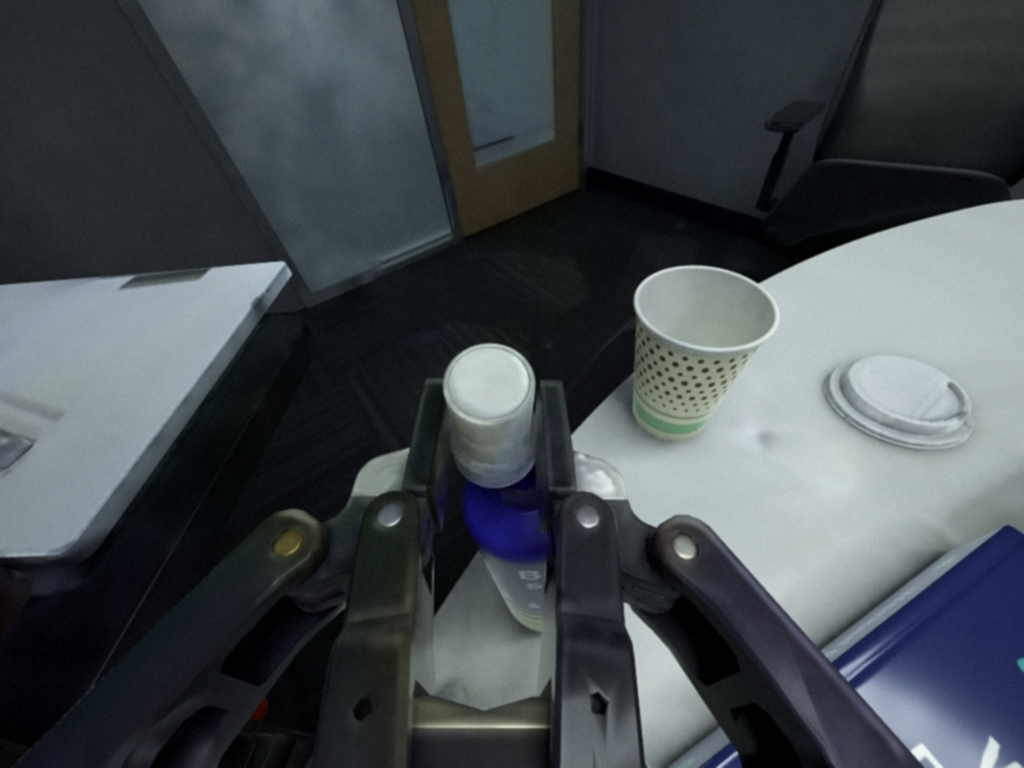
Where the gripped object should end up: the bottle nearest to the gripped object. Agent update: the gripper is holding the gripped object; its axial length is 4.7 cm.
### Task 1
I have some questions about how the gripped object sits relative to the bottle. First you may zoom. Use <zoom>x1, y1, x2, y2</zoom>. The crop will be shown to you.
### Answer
<zoom>410, 290, 680, 560</zoom>
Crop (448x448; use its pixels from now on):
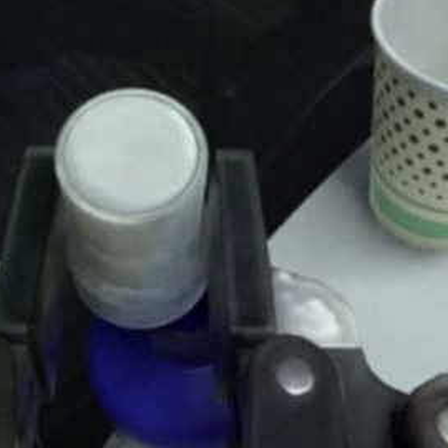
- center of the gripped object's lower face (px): (140, 258)
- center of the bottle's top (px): (182, 289)
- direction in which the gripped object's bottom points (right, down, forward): [-0.01, 0.46, 0.89]
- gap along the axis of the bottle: 7 mm
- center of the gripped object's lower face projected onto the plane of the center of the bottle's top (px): (145, 277)
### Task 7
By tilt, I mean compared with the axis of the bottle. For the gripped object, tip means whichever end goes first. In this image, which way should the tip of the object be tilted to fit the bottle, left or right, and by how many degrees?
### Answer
Right, 4 degrees
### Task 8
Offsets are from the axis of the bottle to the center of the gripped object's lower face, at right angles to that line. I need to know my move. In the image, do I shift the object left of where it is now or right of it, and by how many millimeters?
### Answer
Right of it, 7 mm
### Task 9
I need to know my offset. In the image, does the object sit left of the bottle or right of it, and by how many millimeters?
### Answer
Left of it, 7 mm
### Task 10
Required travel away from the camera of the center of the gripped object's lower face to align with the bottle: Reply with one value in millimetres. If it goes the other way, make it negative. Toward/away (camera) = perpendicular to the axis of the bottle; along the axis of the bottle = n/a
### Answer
-5
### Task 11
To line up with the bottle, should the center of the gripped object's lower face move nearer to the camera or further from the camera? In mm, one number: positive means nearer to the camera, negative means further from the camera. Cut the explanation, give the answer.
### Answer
5
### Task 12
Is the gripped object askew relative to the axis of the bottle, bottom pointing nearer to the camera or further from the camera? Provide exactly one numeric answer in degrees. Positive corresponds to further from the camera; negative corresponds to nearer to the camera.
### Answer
16
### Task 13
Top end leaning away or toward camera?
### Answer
toward
